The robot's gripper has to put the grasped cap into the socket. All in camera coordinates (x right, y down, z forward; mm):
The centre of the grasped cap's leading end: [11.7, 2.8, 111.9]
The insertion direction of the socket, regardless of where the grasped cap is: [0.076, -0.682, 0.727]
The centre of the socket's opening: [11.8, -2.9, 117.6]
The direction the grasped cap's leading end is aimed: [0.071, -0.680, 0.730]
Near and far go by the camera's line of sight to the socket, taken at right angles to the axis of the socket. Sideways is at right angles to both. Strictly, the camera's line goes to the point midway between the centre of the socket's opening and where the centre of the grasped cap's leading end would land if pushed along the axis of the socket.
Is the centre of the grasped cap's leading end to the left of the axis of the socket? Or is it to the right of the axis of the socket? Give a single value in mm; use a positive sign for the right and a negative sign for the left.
1
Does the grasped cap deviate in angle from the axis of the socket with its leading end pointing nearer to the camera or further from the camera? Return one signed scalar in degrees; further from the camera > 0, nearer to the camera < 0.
0
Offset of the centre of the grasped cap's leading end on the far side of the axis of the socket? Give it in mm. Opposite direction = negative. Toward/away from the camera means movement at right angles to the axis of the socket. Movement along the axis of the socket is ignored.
0
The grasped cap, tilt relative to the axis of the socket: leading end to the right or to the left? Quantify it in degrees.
0°
